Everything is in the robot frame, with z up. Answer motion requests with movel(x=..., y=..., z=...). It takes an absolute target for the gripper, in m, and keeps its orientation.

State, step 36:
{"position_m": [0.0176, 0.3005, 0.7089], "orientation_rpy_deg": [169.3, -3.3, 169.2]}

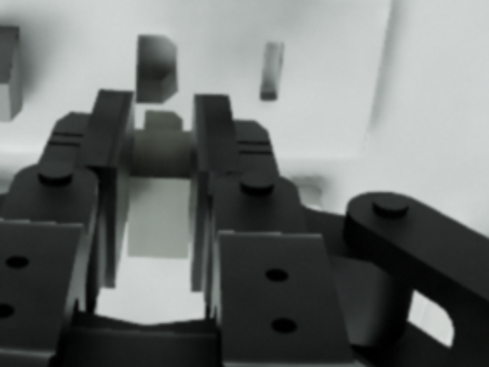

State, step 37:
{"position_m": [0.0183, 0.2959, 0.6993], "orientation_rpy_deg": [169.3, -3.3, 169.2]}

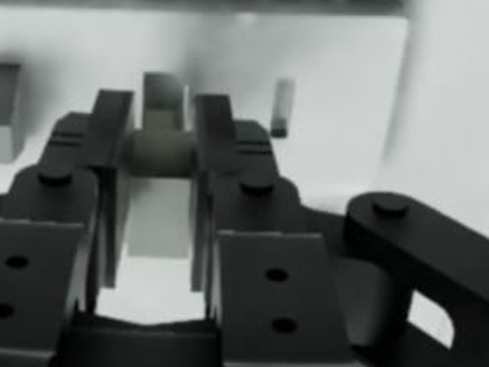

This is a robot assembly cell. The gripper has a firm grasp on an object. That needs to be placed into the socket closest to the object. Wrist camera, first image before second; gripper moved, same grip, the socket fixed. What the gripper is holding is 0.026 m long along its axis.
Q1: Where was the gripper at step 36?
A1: [0.0176, 0.3005, 0.7089]
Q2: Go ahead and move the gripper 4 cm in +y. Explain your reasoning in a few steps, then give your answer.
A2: Now at [0.0183, 0.2959, 0.6993]
Move by [0.0000, 0.0400, 0.0000]
x: 0.0183 + 0.0000 = 0.0183
y: 0.2959 + 0.0400 = 0.3359
z: 0.6993 + 0.0000 = 0.6993
=> movel(x=0.0183, y=0.3359, z=0.6993)
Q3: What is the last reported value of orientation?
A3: [169.3, -3.3, 169.2]
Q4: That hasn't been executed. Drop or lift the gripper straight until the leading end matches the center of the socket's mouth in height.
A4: movel(x=0.0183, y=0.2959, z=0.6908)
